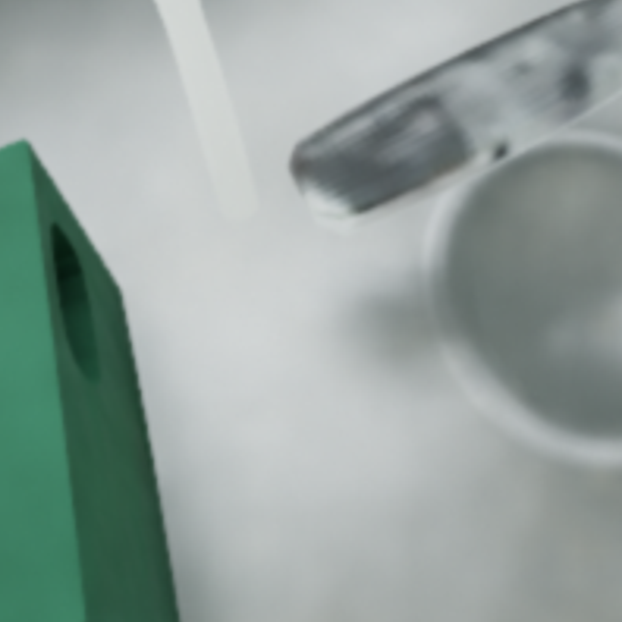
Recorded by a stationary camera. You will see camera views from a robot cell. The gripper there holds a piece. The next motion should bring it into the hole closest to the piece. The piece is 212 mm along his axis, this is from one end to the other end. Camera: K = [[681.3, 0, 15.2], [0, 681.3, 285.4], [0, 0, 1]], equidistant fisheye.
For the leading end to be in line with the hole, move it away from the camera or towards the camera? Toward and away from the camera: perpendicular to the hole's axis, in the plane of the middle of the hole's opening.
towards

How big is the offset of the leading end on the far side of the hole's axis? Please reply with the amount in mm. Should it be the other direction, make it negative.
11

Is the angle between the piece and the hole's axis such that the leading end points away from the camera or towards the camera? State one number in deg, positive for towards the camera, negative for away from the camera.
-2

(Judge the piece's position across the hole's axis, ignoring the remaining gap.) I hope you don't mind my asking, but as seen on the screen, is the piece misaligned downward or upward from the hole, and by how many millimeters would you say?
Upward, 3 mm

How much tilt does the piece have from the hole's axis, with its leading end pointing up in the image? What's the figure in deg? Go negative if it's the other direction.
-7

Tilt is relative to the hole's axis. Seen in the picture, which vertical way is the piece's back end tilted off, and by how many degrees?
Up, 7°
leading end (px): [302, 195]
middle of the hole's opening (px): [75, 301]
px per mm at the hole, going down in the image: 8.4
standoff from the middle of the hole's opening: 31 mm
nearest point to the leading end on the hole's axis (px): [323, 218]
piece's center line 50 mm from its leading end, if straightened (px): [605, 89]
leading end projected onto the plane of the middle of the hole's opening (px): [85, 269]
